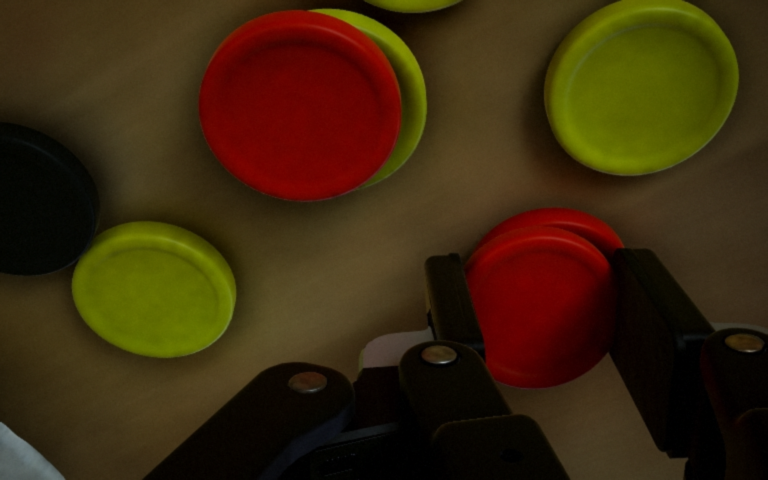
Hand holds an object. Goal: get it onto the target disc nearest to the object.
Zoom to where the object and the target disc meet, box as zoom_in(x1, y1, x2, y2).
zoom_in(340, 130, 660, 450)
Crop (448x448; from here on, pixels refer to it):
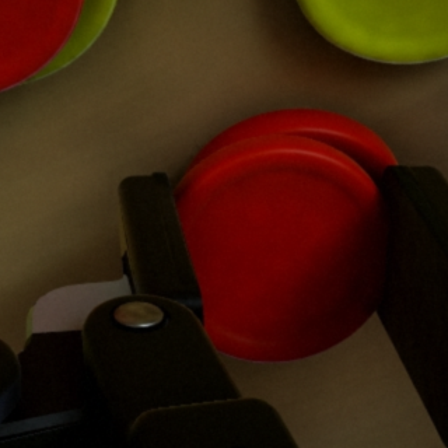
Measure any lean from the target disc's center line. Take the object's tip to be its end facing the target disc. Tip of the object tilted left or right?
Left
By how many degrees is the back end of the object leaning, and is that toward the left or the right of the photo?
5°, toward the right.
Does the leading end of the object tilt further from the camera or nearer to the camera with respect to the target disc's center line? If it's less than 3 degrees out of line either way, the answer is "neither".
Further
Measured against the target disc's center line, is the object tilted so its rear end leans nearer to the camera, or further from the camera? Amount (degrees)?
Nearer, 15 degrees
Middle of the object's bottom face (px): (271, 242)
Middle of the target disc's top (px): (293, 222)
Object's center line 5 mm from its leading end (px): (277, 258)
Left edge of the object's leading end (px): (157, 269)
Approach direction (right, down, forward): [0.01, -0.59, 0.81]
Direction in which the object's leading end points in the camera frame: [-0.01, -0.34, 0.94]
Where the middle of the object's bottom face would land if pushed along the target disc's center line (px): (267, 223)
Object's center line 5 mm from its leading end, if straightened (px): (275, 266)
